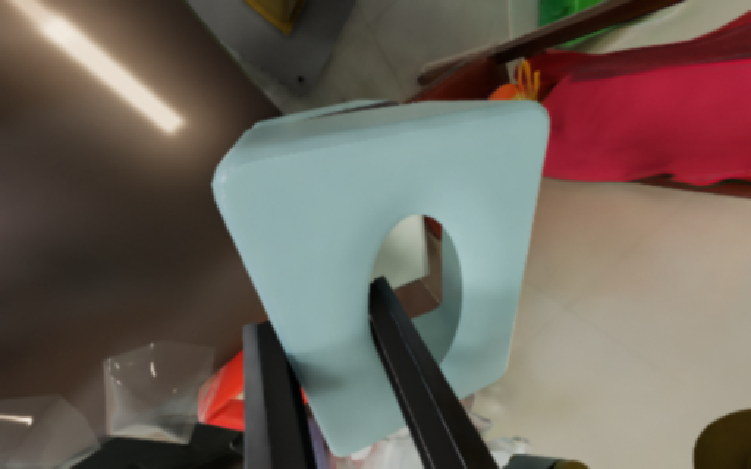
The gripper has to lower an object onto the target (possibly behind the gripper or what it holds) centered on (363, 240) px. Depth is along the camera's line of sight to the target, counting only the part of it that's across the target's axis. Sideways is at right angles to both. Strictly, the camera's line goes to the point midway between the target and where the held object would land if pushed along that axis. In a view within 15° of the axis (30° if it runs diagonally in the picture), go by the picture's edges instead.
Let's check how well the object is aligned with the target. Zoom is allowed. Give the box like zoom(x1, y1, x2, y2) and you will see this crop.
zoom(200, 50, 550, 400)
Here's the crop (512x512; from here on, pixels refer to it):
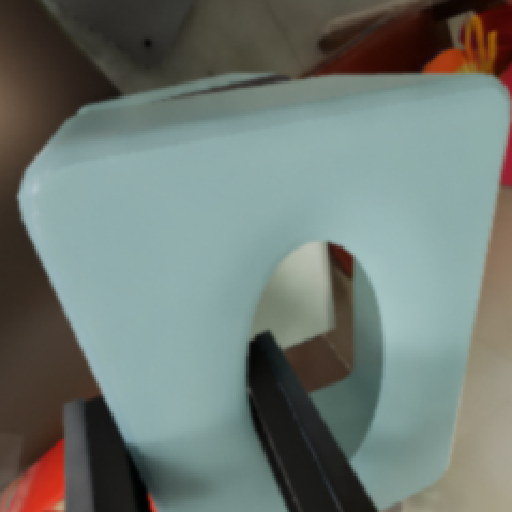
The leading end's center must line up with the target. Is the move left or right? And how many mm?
Left, 1.3 mm
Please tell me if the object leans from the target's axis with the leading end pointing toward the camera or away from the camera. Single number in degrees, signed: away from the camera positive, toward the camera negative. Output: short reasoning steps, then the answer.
Leading end at (250, 288)
50 mm back along its center line: (297, 353)
If it were straight, that would be at (298, 354)
The difference has a component of 1.2 px toward the camera
At about 2.14 px/mm, that's 1.2 / 2.14 = 0.6 mm
Its back end leans asin(0.6 / 50) = 1° that way, so its leading end points away from the camera
So: +1
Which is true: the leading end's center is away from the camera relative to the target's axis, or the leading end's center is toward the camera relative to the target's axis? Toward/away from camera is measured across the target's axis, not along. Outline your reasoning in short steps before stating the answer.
Leading end at (250, 288), target at (240, 279)
Gap along the axis ≈ 3.8 mm
Pushed straight on, it lands at (247, 284)
Its miss has a component of 8.5 px away from the camera
Scale that way ≈ 1.85 px/mm
Offset = 8.5 / 1.85 = 4.6 mm
So: Away
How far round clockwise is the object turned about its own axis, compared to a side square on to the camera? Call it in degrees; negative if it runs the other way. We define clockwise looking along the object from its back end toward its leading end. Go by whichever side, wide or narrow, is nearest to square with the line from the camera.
+23
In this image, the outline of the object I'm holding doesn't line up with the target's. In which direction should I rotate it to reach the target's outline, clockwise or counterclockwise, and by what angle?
Counterclockwise, 4°.
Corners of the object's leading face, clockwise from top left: (44, 118), (356, 70), (357, 376), (170, 450)
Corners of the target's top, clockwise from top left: (89, 201), (317, 138), (337, 329), (175, 396)
